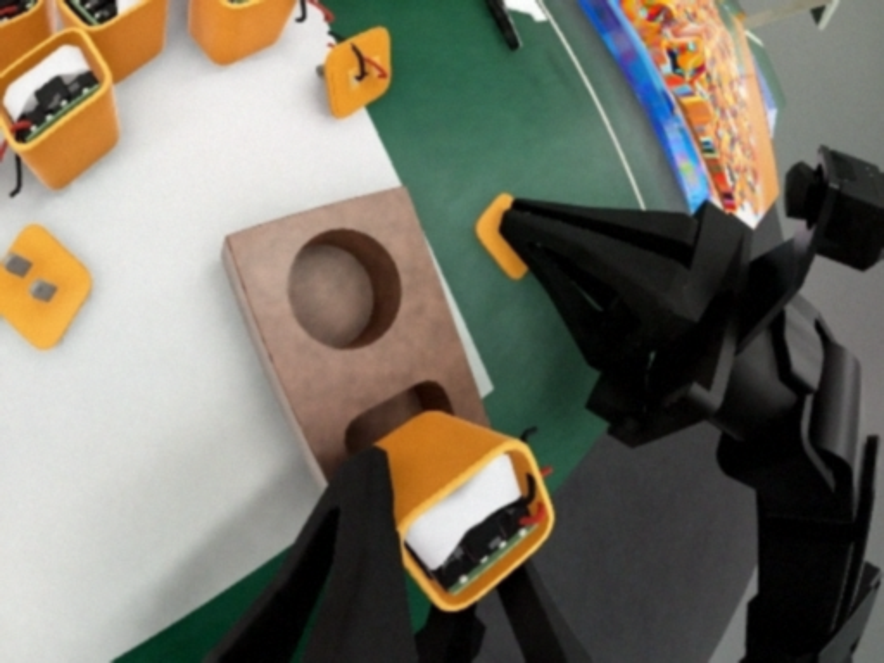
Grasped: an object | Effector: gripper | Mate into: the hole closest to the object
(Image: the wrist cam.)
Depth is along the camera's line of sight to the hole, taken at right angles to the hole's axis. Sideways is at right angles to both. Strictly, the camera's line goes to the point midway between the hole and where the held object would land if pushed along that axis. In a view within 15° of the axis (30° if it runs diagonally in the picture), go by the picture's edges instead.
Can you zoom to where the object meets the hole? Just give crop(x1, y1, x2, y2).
crop(290, 310, 620, 640)
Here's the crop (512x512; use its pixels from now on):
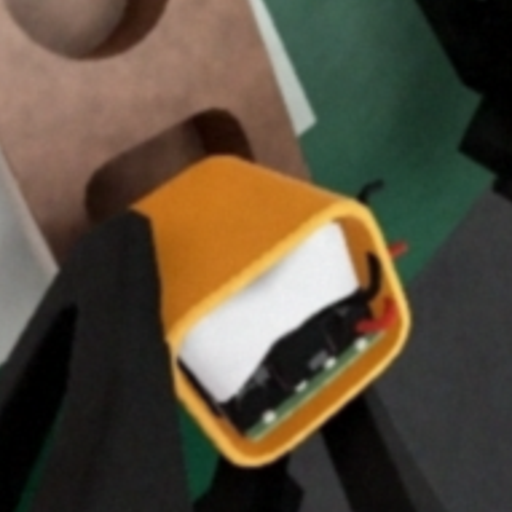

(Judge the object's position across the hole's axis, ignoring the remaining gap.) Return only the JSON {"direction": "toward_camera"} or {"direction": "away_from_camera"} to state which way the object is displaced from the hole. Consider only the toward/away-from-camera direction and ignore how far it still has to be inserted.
{"direction": "toward_camera"}

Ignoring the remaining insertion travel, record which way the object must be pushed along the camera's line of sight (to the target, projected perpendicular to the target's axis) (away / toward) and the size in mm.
Away, 6.7 mm

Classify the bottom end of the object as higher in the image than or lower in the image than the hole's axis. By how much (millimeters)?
Lower, 7.0 mm

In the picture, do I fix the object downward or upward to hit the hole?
Fix it upward in the picture.

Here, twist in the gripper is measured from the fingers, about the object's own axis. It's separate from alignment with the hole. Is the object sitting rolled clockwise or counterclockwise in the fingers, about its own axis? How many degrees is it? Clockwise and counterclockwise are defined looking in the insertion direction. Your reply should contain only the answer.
Clockwise, 29°

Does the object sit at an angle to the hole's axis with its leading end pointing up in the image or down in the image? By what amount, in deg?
Up, 7°

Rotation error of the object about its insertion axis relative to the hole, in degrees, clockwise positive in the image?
-7

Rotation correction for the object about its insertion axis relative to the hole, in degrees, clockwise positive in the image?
+7
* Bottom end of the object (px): (188, 255)
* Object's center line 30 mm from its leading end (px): (286, 332)
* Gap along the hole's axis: 17.0 mm
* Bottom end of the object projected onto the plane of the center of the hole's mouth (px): (145, 232)
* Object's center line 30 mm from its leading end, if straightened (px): (298, 308)
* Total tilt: 7°
